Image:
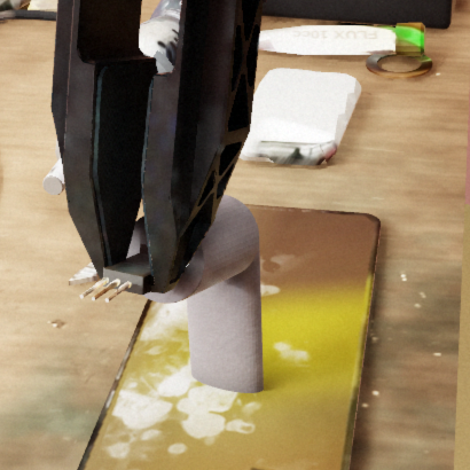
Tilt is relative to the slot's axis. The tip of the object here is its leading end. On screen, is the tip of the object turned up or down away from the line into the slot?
up
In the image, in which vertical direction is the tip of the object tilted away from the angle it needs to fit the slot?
Up
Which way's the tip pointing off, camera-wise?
Toward the camera.
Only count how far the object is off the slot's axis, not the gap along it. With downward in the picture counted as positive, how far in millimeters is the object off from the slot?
+1.4 mm
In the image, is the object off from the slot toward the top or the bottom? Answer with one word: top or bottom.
bottom
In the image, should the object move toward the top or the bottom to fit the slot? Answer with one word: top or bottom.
top
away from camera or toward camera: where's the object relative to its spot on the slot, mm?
away from camera, 0.7 mm
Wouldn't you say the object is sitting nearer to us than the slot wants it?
No
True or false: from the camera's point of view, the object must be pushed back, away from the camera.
False
